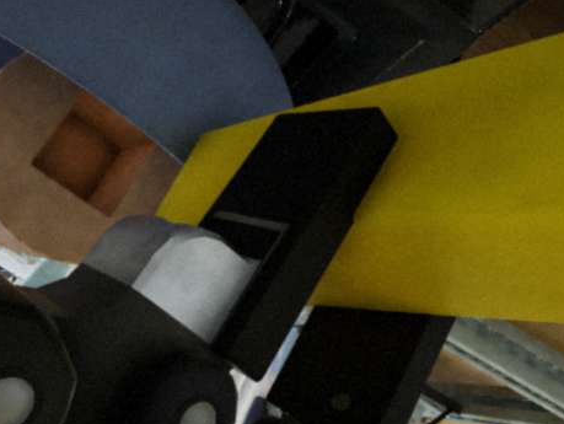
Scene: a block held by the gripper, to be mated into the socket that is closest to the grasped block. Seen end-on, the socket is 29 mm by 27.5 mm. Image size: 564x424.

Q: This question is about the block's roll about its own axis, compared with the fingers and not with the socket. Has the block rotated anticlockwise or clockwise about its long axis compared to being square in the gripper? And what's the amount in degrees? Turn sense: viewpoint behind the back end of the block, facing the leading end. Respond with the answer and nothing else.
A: Anticlockwise, 1 degree
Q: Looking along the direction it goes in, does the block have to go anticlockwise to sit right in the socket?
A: Yes
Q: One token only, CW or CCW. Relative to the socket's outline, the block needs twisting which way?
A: CCW
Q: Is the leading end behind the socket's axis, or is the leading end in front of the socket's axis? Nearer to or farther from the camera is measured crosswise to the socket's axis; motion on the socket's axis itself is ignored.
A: Behind
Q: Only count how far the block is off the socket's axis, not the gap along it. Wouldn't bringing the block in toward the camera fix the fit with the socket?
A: Yes
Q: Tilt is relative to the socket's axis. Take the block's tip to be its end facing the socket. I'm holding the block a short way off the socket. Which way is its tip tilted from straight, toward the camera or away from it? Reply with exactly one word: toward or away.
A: toward
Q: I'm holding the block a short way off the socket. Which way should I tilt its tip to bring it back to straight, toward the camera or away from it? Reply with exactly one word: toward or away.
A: away
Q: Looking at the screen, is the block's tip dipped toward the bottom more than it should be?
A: Yes
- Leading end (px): [213, 217]
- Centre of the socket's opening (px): [99, 152]
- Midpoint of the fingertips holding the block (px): [379, 188]
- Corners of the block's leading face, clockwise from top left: [201, 132], [270, 203], [225, 302], [141, 235]
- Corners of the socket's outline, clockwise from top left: [88, 83], [158, 142], [110, 219], [29, 163]
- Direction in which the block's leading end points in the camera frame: [-0.72, 0.10, 0.69]
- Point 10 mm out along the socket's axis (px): [114, 148]
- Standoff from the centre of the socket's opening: 53.1 mm
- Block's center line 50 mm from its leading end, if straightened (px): [409, 220]
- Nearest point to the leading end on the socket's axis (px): [199, 130]
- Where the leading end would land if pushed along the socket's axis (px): [110, 215]
